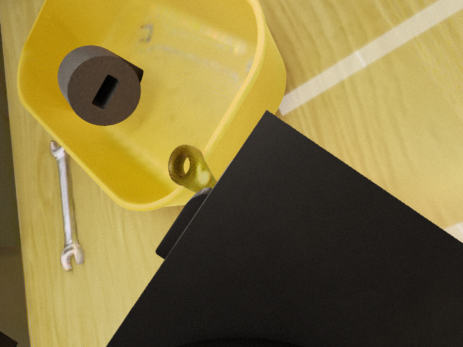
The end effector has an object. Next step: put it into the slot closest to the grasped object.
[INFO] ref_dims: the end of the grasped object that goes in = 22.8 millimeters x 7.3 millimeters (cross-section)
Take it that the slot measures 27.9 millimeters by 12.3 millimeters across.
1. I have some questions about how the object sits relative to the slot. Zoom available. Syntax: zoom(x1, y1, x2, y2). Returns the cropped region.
zoom(70, 40, 230, 200)
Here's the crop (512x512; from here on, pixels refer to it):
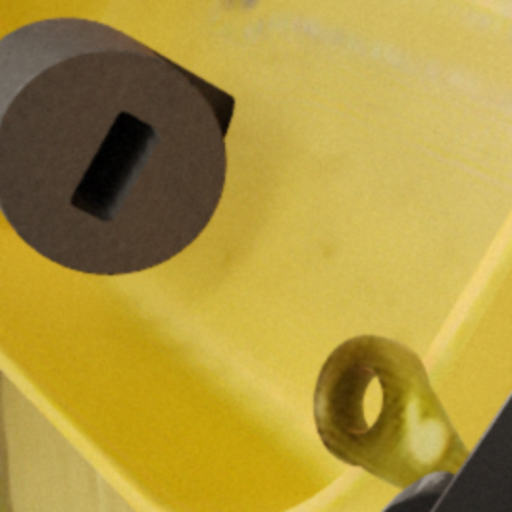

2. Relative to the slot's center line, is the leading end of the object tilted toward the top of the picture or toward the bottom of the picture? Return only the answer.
up

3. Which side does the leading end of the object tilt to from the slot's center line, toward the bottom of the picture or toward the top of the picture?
up

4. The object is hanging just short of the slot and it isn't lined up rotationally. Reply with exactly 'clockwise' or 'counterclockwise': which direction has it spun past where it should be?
counterclockwise

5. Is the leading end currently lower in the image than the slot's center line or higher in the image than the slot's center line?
higher

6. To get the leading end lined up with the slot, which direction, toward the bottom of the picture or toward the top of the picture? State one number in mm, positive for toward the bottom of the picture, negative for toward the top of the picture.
+1

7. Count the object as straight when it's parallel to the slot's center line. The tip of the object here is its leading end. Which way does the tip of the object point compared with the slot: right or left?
Left

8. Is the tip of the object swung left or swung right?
It's swung left.

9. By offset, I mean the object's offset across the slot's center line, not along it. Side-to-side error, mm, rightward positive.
3 mm

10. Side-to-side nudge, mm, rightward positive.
-3 mm
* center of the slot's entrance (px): (116, 168)
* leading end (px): (335, 366)
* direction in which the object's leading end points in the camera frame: [-0.64, -0.57, 0.52]
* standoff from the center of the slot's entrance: 123 mm
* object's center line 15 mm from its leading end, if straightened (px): (374, 404)
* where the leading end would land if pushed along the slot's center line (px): (126, 160)
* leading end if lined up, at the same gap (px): (320, 378)
